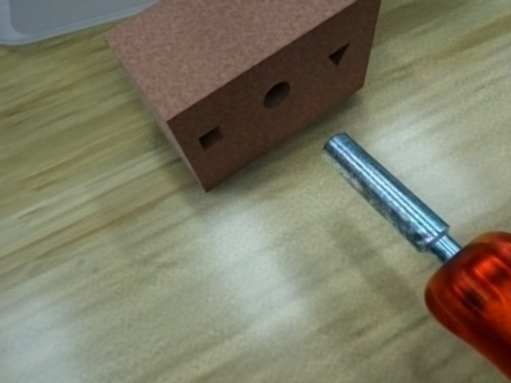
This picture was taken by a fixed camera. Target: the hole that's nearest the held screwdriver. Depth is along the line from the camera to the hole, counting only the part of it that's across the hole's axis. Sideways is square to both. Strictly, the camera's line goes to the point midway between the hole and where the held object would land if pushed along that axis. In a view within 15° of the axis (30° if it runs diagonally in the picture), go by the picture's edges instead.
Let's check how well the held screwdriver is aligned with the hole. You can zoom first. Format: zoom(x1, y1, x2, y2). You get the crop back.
zoom(190, 0, 450, 260)
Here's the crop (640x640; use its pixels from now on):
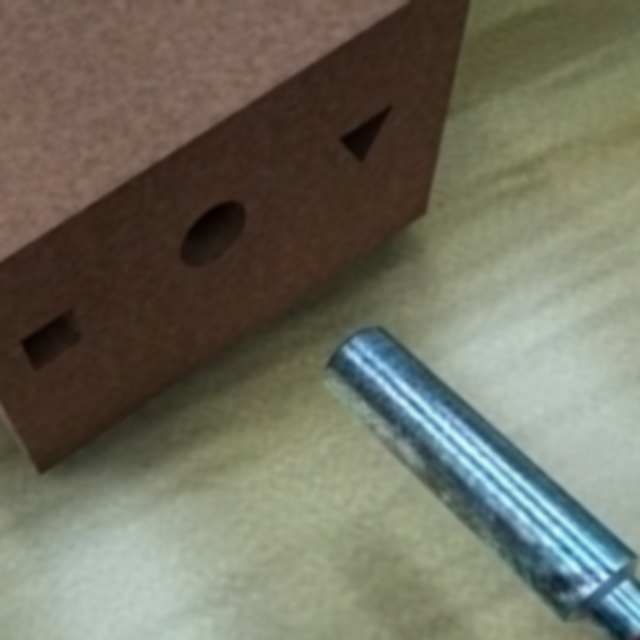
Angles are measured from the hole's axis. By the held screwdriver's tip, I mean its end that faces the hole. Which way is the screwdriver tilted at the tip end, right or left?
Left
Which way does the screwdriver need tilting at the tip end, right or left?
Right
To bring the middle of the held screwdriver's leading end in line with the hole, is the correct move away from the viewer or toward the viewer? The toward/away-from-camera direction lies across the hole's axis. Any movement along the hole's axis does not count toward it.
away
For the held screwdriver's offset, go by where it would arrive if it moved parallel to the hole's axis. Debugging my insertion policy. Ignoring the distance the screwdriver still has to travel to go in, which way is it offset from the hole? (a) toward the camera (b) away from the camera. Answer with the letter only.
a
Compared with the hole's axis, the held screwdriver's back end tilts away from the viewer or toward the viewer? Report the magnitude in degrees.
4° toward
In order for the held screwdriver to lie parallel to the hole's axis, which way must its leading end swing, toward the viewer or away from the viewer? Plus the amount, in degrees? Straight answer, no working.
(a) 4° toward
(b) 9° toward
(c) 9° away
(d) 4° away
a
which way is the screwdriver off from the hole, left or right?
right
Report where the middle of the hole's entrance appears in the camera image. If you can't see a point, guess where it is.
[213, 235]
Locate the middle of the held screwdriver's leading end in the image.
[352, 357]
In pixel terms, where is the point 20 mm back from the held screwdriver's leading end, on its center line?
[466, 464]
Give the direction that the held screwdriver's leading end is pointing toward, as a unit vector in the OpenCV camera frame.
[-0.57, -0.68, 0.47]
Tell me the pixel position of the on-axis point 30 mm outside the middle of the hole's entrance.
[353, 382]
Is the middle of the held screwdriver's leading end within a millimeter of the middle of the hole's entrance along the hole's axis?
no
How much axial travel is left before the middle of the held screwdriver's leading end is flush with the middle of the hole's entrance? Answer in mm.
28.2 mm
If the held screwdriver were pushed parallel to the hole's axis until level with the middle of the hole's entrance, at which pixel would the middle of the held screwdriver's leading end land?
[218, 217]
